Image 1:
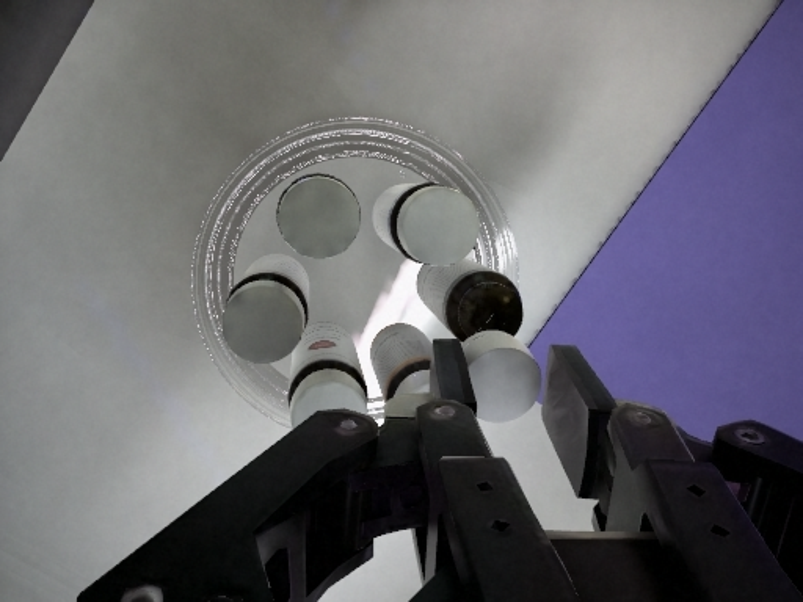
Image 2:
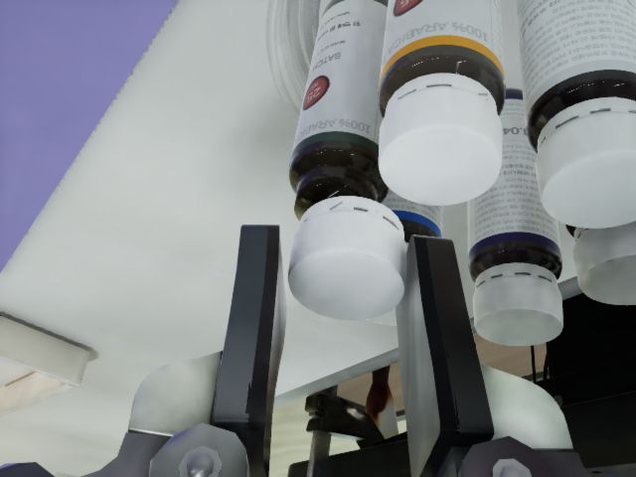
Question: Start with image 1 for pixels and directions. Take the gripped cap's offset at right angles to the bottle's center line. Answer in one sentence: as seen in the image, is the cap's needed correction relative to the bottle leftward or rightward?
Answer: Its needed correction is rightward.
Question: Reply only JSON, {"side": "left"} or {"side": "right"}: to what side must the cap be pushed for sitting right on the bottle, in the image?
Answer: {"side": "right"}
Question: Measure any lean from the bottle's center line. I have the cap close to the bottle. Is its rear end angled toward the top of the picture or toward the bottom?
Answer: Bottom
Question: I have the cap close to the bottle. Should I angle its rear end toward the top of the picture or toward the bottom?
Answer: Top
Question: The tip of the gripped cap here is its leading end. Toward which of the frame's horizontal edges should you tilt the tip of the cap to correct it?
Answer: Toward the bottom edge
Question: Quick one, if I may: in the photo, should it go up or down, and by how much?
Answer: Up, 11 mm
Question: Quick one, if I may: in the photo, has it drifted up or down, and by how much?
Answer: Down, 11 mm
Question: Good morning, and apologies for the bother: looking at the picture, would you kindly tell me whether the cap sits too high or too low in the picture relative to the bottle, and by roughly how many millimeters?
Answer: Too low, by 11 mm
